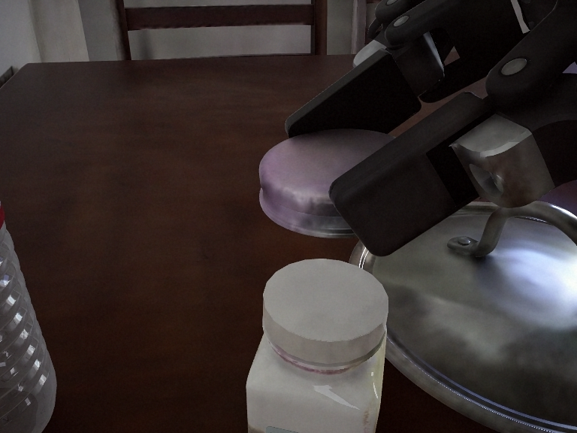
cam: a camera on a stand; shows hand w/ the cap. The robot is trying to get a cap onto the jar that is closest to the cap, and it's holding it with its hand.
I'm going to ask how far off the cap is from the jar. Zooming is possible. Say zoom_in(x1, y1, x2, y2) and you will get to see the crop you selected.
zoom_in(150, 140, 420, 410)
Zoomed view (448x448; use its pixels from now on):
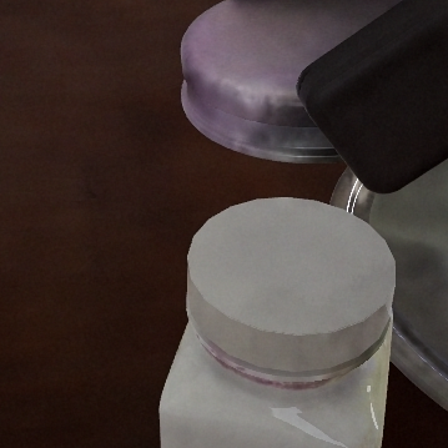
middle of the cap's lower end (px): (315, 90)
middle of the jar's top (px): (291, 258)
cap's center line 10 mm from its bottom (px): (314, 34)
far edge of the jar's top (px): (296, 197)
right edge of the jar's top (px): (396, 268)
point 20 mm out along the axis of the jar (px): (298, 169)
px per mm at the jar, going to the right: 5.4
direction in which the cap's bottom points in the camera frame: [0.07, 0.86, 0.51]
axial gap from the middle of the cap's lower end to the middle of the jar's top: 3.54 cm
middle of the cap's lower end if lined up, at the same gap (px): (304, 91)
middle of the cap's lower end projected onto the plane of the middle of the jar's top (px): (301, 256)
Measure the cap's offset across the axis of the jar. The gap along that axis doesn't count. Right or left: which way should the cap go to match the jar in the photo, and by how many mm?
Left, 1.8 mm
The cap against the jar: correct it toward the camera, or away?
toward the camera
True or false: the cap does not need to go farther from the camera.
True
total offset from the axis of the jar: 0.20 cm
